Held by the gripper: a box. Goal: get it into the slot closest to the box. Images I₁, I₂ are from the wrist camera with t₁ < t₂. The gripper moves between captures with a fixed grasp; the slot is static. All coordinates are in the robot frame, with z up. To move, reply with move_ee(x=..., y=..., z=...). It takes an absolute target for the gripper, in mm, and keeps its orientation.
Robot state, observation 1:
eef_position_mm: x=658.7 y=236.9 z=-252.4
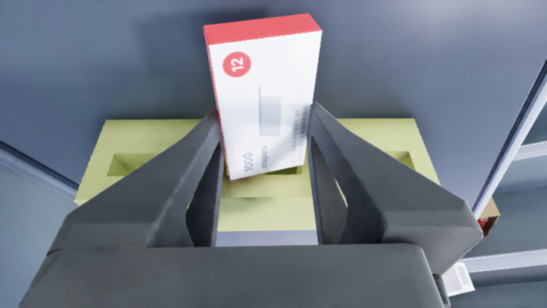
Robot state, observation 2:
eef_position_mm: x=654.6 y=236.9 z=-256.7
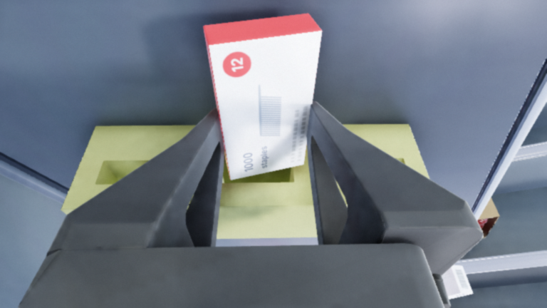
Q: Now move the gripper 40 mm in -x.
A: move_ee(x=614.6, y=236.9, z=-256.7)
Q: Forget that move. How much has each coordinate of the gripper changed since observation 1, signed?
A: x=-4.1 y=0.0 z=-4.3
